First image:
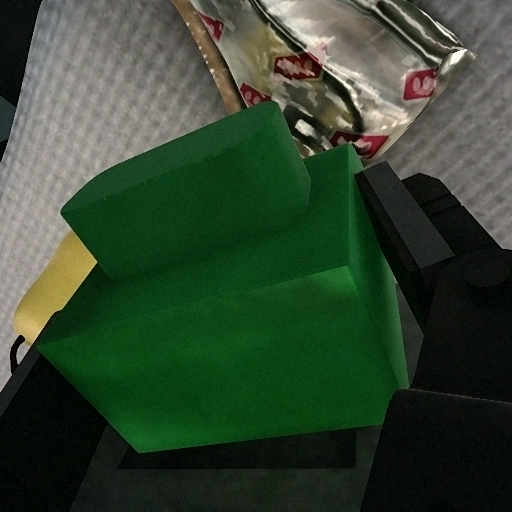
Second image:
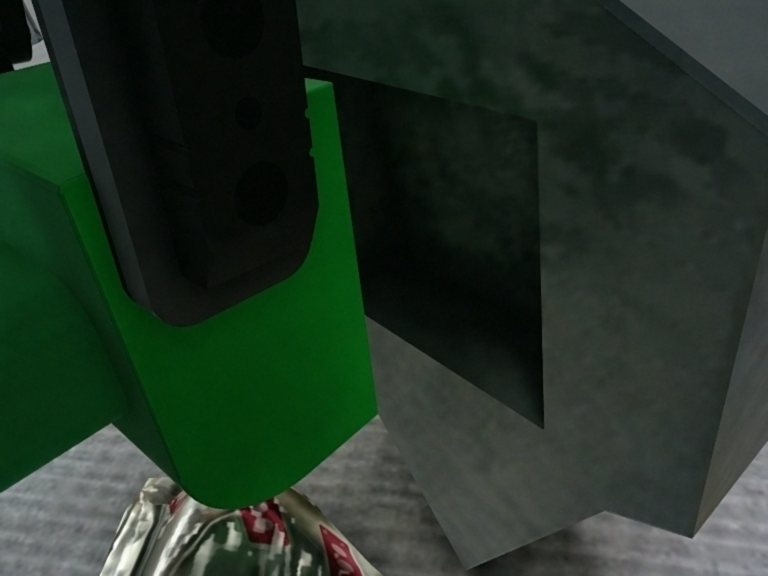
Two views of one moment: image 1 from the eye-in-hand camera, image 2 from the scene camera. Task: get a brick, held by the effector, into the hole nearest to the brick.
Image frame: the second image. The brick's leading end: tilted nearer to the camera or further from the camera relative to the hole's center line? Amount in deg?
10° further
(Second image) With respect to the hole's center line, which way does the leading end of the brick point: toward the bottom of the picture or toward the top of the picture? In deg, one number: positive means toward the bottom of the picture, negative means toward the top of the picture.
1
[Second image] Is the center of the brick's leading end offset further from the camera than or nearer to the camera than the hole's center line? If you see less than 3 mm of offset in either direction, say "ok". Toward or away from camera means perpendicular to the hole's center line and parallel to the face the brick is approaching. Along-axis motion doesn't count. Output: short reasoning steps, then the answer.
The second image: leading end at (240, 226), hole at (404, 239)
The first image: leading end at (276, 334), hole at (251, 379)
Let g be the gap along the axis, d the offset away from the second image's camera, and s the offset downward in the second image
s ≈ -18.1 mm
In the second image it looks 24.7 mm out along the axis: 0.86 g + 0.5 d + 0.04 s = 24.7
In the first image it looks 10.4 mm across the axis (right is positive): 0.99 d - 0.12 s = 10.4
Solving: g = 24.7 mm, d = 8.3 mm
Answer: Further
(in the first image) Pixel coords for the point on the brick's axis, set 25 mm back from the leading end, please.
(234, 261)
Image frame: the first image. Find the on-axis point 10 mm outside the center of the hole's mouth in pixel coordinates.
(241, 355)
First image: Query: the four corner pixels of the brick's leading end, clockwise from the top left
(203, 288), (389, 237), (414, 420), (137, 453)
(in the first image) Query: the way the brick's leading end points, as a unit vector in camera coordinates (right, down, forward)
[0.42, 0.77, 0.48]
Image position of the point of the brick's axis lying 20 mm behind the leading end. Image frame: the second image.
(146, 273)
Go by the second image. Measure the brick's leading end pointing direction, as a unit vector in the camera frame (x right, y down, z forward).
[0.67, -0.46, 0.58]
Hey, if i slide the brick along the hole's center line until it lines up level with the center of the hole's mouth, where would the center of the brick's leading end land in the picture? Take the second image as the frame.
(342, 171)
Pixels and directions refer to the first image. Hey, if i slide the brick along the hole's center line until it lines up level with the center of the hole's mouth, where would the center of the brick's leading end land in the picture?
(299, 401)
